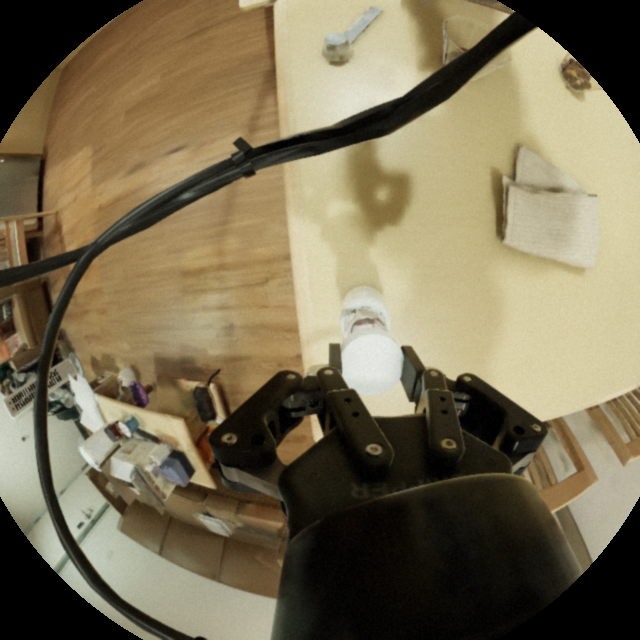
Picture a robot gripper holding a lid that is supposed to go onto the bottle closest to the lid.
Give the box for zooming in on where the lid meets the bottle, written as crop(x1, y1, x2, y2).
crop(310, 290, 430, 410)
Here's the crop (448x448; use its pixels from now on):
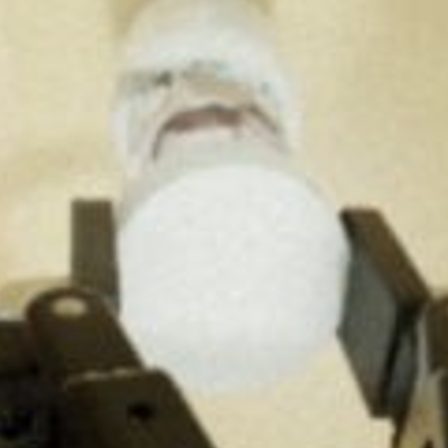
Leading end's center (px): (219, 251)
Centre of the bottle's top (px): (213, 175)
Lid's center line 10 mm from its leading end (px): (226, 271)
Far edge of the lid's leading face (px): (227, 354)
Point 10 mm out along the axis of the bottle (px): (214, 193)
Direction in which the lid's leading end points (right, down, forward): [0.06, -0.22, 0.97]
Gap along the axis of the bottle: 37 mm
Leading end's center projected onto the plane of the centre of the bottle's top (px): (213, 176)
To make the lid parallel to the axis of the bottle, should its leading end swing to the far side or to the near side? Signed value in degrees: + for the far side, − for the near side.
-5
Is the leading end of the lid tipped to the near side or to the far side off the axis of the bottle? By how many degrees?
5° to the far side
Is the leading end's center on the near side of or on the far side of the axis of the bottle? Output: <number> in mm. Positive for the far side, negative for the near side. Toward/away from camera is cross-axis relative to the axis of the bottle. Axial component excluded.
0
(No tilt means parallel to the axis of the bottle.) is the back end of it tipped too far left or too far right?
right
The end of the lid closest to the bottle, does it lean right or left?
It leans left.
